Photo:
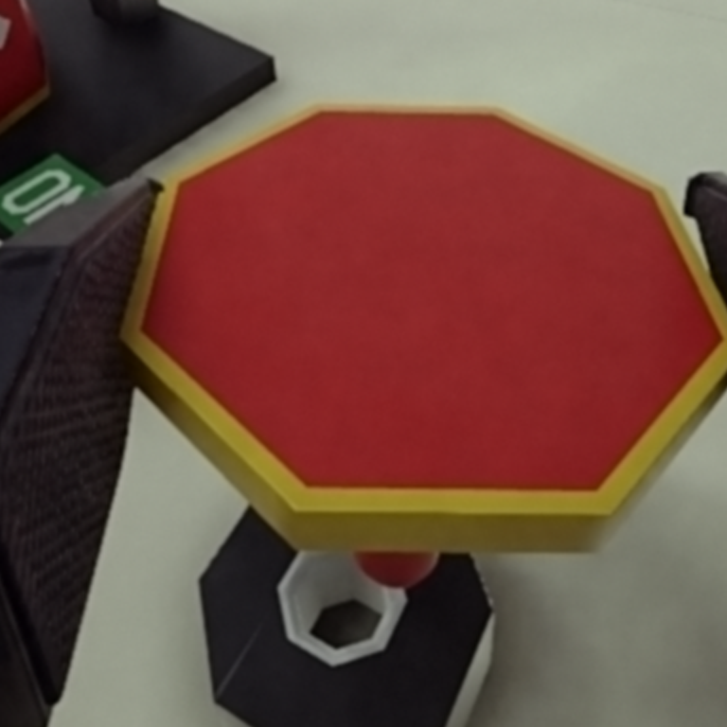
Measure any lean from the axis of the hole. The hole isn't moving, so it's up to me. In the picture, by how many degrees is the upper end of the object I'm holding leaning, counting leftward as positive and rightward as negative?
-5°
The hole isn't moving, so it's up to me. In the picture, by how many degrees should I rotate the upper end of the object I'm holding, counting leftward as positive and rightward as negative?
5°
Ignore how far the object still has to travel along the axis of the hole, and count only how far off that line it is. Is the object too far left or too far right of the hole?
right
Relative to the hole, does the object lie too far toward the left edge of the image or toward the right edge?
It lies too far toward the right edge.
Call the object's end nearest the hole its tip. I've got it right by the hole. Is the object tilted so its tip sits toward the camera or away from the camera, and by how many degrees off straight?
Tip toward the camera, 3°
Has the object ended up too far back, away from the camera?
No
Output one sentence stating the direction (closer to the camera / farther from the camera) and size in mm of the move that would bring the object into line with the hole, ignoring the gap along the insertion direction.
Move it 2 mm farther from the camera.
